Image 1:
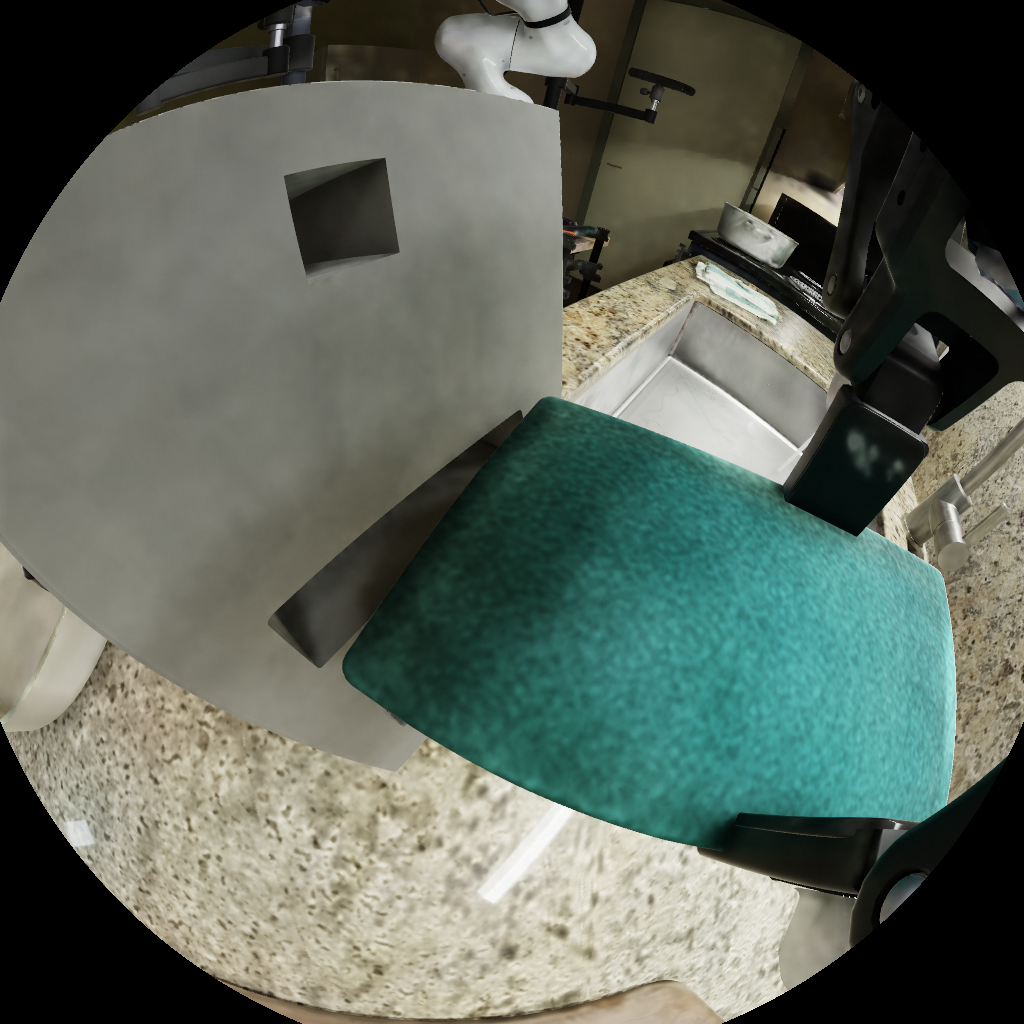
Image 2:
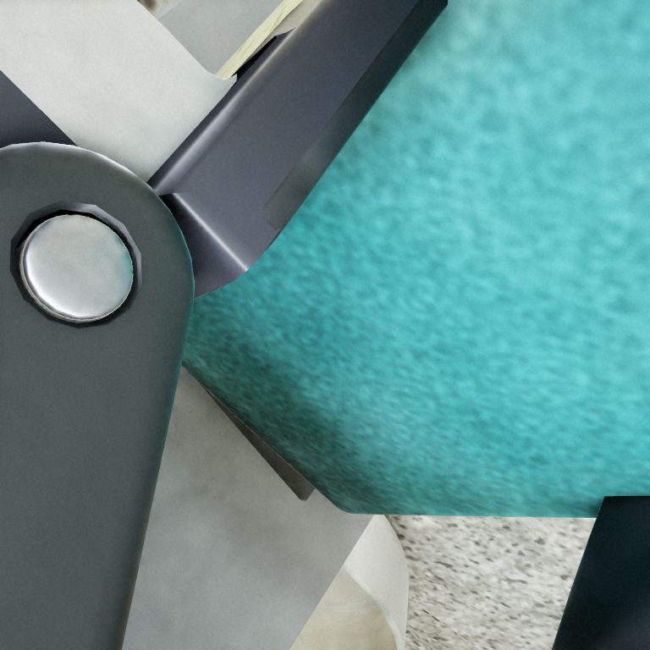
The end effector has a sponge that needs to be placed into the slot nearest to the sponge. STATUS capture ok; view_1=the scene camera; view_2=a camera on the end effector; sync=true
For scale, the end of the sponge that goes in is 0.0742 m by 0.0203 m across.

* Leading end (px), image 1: (464, 520)
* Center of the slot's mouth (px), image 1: (427, 522)
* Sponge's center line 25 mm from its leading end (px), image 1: (586, 573)
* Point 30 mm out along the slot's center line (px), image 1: (548, 594)
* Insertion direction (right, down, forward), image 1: [-0.80, -0.41, 0.43]
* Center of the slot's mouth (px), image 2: (231, 348)
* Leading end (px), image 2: (237, 357)
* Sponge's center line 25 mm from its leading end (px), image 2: (317, 330)
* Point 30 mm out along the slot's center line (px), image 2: (328, 352)
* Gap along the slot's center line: 9.4 mm
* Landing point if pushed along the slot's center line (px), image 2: (210, 355)
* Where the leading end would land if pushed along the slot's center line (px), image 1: (430, 501)
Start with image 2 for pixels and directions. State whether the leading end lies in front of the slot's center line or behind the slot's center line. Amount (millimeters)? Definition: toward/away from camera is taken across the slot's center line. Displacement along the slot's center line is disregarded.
In front, 4.6 mm
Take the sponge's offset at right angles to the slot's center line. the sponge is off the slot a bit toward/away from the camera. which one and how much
toward, 4.6 mm
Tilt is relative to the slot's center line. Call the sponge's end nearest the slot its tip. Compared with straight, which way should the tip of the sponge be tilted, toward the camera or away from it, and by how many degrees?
Toward the camera, 3°
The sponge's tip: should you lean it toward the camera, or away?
toward
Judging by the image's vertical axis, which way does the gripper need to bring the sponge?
Up
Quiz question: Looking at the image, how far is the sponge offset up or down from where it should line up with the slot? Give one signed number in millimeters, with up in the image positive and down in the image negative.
-1.7 mm
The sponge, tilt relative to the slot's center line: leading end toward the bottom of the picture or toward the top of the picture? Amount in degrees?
Down, 11 deg
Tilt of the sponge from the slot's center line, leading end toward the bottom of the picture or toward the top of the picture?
Down
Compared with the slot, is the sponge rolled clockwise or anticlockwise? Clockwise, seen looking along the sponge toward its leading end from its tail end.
Anticlockwise
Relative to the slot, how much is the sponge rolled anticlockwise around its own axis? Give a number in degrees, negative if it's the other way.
3
